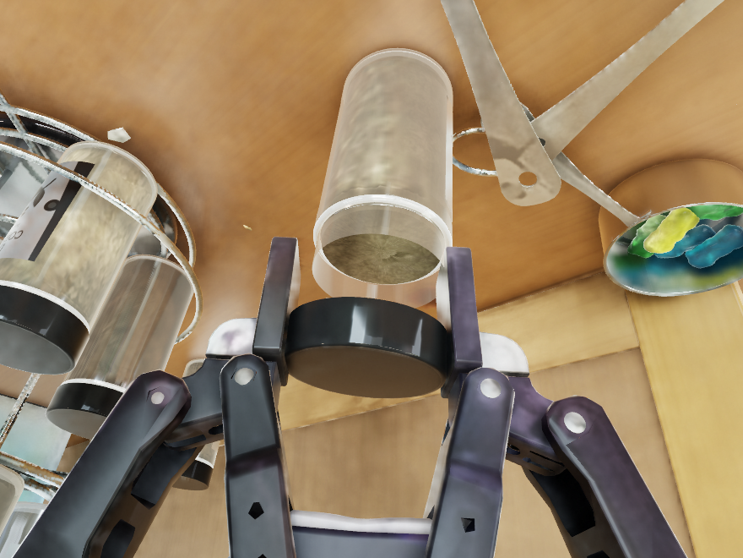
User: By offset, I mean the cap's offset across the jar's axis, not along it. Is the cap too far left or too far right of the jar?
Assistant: left
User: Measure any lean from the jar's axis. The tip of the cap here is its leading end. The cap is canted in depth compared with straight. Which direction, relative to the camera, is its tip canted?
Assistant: Toward the camera
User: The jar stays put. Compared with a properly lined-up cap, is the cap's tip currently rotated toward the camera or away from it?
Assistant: The tip is rotated 7° toward the camera.
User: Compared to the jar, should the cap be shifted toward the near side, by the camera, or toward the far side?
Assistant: Toward the near side, 2.0 mm.
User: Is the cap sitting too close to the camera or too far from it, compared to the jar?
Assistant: Too far
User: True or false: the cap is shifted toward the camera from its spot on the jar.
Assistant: False
